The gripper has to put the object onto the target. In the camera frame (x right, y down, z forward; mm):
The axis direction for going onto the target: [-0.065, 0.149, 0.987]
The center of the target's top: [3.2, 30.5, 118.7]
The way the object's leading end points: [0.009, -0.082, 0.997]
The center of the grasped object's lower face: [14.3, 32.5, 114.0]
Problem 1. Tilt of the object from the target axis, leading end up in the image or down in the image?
up
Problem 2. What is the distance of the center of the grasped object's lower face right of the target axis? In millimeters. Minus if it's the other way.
10.7
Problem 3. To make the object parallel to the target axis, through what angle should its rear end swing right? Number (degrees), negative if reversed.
4
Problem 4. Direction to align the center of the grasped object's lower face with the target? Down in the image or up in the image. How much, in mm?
2.7 mm up
